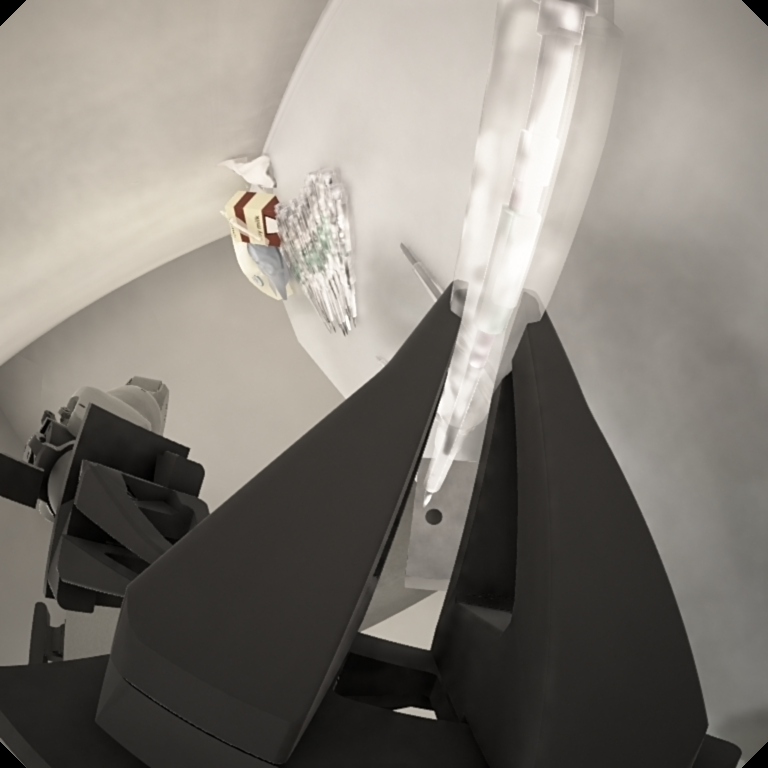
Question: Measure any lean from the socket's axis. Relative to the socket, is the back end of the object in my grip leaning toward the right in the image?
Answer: Yes
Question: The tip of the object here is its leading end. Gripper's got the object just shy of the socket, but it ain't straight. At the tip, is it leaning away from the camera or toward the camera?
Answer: Toward
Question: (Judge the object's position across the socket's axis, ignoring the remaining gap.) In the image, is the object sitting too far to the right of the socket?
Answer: No
